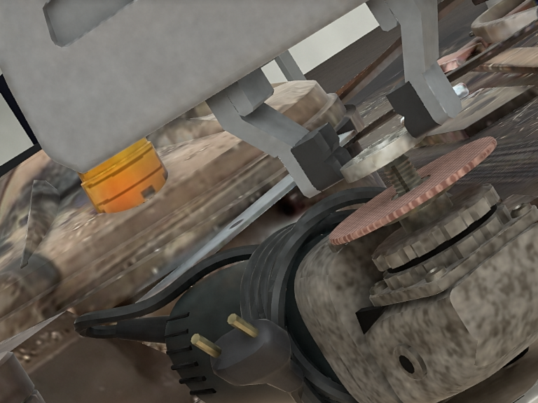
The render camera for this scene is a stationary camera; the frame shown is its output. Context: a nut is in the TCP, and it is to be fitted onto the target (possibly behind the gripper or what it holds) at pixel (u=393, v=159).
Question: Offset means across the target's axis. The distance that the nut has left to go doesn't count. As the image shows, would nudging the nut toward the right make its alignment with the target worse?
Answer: No
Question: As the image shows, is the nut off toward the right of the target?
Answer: No
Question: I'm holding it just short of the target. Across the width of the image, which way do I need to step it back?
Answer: To the right.
